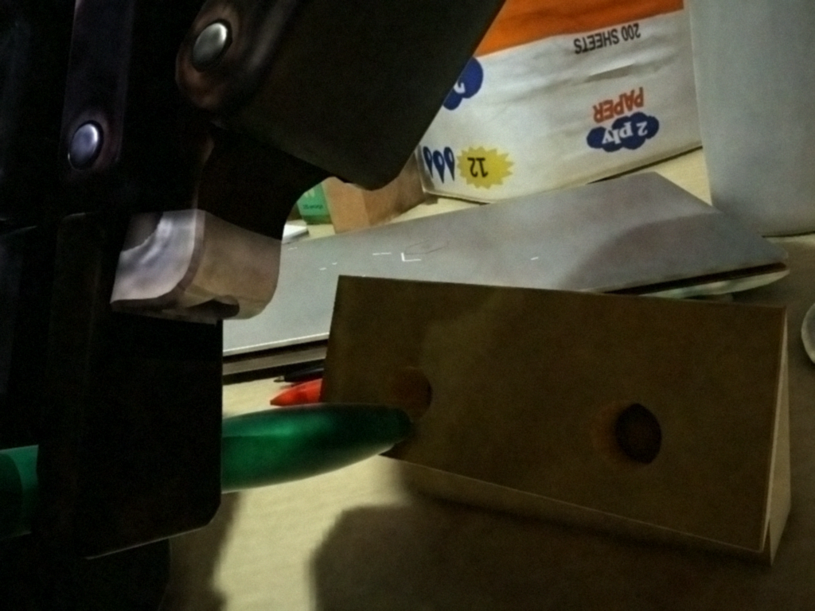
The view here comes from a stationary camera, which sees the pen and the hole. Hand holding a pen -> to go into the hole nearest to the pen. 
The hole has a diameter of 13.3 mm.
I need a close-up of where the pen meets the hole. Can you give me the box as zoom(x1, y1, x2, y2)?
zoom(270, 300, 510, 540)
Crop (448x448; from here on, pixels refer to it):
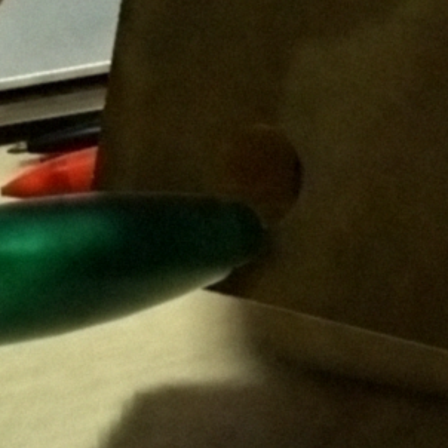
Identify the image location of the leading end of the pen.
(240, 232)
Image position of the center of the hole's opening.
(256, 176)
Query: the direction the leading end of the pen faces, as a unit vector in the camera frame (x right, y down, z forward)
[0.50, 0.07, 0.86]
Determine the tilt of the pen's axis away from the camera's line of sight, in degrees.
31.2°
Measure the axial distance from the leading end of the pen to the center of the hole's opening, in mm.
3.9 mm
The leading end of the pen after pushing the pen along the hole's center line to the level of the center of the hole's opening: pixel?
(256, 231)
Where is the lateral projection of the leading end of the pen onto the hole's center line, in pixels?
(240, 175)
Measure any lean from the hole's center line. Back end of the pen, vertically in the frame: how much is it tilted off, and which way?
4.5°, down
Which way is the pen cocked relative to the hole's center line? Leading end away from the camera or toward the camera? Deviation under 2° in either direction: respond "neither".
neither
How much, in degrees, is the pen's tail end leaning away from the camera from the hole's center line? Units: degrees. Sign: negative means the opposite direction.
-1.2
